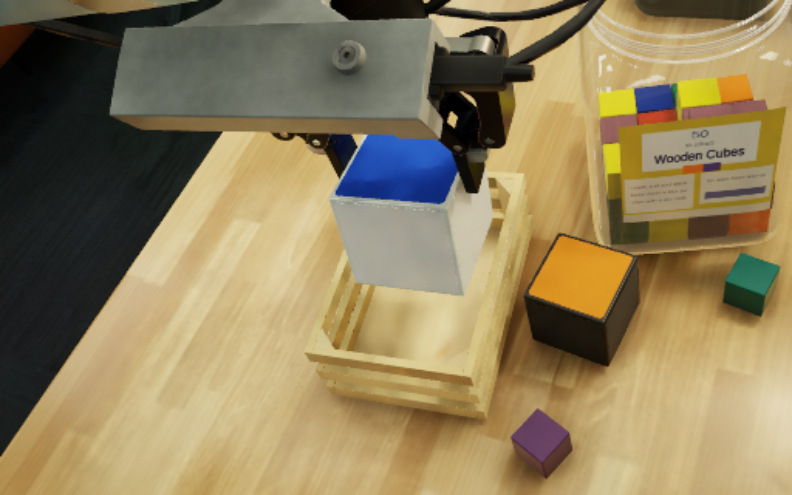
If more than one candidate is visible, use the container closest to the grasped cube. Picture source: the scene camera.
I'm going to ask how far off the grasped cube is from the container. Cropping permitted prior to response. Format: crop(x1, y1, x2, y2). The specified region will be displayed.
crop(310, 145, 660, 495)
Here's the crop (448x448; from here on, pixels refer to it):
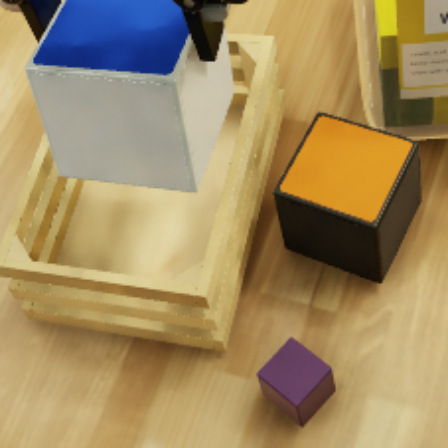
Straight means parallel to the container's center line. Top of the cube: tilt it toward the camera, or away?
Toward
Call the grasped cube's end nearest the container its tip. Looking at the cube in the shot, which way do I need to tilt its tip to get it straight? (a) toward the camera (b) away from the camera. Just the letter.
b
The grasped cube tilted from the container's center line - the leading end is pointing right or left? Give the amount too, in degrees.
left, 5 degrees
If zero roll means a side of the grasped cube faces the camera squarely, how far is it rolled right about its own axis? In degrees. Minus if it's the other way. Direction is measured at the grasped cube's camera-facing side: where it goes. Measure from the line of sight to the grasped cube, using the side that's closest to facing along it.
-26
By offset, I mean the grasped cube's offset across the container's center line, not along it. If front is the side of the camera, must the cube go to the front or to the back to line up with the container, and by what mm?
To the back, 11 mm.
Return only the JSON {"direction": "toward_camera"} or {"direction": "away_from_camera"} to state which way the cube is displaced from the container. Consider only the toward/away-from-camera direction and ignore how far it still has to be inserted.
{"direction": "toward_camera"}
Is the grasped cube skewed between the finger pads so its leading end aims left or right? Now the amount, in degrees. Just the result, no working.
0 degrees
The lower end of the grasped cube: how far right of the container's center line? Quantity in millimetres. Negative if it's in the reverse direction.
7
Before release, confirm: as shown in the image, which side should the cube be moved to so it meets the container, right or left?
Left
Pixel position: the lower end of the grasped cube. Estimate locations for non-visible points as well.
(148,134)
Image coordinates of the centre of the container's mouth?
(139,145)
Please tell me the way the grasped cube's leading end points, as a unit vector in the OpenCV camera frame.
[0.19, 0.71, 0.68]
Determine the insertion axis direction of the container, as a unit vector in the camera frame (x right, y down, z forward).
[0.24, 0.59, 0.77]
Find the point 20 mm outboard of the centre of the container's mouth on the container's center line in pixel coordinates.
(130,122)
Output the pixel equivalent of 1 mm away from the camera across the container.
1.5
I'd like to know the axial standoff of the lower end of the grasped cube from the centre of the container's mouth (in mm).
19 mm
